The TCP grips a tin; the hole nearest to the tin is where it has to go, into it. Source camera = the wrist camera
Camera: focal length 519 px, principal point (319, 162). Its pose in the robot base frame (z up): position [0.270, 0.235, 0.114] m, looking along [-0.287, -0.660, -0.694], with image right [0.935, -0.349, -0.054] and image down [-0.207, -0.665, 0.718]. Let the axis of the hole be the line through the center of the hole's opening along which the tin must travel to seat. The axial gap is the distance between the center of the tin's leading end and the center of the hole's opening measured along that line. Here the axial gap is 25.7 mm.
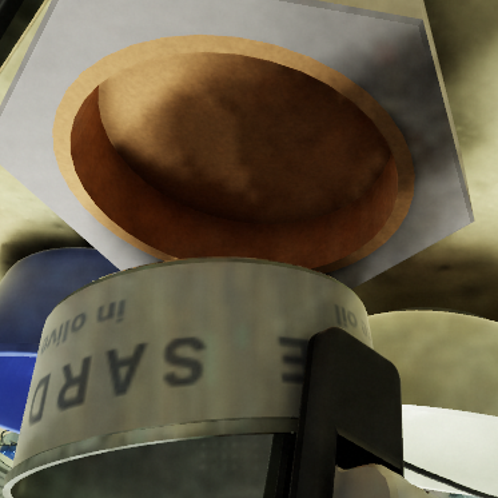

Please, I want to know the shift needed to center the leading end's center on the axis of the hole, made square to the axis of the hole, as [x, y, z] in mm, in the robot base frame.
[14.9, 25.7, 0.0]
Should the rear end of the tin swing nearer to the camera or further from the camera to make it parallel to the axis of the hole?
Nearer
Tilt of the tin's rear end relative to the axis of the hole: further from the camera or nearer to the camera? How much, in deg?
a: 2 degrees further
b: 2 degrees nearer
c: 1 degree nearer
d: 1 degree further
a
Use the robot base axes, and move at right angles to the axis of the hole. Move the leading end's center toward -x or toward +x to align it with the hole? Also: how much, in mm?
+x, 14.9 mm
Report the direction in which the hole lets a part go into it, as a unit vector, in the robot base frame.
[0.00, 0.00, -1.00]
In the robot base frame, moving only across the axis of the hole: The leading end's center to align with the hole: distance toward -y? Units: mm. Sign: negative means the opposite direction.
-25.7
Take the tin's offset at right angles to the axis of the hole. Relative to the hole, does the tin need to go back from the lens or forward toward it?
Forward toward the lens, 29.6 mm.
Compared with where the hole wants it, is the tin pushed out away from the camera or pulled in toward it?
Pushed out
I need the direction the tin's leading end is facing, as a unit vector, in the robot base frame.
[-0.13, 0.13, -0.98]
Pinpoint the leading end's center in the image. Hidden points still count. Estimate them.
(214, 331)
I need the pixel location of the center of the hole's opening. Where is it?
(236, 187)
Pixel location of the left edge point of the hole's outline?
(70, 154)
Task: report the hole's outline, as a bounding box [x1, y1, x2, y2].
[70, 53, 398, 273]
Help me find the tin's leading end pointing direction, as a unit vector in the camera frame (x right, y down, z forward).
[-0.11, -0.77, 0.63]
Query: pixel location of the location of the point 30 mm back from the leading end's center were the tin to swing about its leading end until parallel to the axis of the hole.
(189, 455)
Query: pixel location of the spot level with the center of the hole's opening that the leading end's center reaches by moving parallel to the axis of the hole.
(231, 250)
